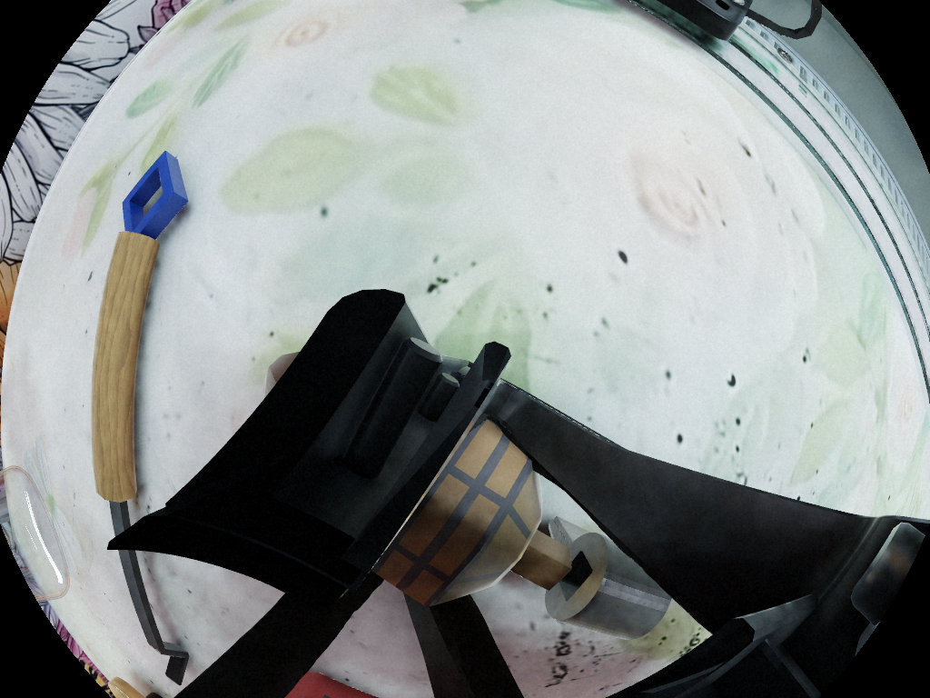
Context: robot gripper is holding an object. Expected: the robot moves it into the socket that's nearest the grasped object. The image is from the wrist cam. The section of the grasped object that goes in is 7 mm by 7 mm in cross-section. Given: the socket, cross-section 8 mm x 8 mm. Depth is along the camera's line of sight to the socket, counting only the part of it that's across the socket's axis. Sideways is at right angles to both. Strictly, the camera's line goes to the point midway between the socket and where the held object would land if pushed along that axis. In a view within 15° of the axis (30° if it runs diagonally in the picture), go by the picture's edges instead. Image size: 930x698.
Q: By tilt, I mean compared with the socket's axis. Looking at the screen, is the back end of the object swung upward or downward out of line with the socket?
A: upward
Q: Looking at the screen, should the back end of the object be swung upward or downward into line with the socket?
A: downward
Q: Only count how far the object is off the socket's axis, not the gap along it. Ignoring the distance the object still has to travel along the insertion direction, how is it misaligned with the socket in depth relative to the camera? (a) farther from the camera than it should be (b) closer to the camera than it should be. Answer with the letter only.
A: a
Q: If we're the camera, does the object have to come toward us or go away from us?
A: toward us
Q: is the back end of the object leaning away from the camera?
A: yes
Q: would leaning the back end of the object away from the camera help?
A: no
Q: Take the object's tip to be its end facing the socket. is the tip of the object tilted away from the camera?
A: no
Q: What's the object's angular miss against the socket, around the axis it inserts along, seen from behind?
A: 9 degrees clockwise
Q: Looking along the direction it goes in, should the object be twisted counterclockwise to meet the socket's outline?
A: Yes.
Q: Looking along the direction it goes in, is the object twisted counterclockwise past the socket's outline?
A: No.
